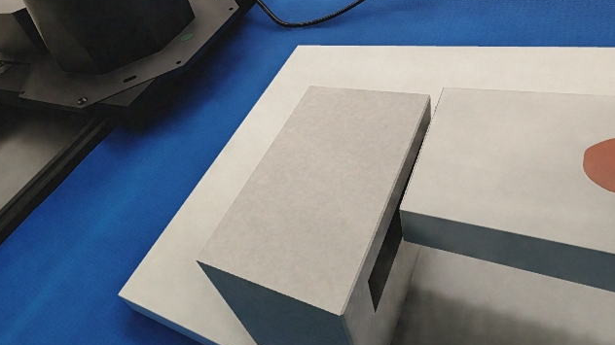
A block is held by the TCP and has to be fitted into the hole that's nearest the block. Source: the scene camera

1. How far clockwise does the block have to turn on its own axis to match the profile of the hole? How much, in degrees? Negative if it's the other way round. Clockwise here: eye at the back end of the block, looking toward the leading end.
0.9

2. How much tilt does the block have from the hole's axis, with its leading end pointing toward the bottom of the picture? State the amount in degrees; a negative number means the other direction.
0.9

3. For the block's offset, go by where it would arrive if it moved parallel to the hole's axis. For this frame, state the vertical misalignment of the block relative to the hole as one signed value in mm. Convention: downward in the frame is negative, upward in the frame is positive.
+20.9 mm

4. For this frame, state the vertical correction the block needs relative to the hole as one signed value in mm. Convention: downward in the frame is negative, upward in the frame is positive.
-20.9 mm

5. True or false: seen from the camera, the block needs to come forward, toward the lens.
True
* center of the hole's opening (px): (400, 219)
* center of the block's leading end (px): (424, 158)
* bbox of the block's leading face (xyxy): [398, 86, 442, 240]
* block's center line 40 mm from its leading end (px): (577, 180)
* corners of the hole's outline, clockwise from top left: (423, 137), (424, 174), (375, 313), (367, 281)
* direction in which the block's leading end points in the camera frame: [-0.83, -0.14, 0.54]
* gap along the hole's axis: 2.8 mm
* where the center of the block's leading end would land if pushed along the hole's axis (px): (414, 157)
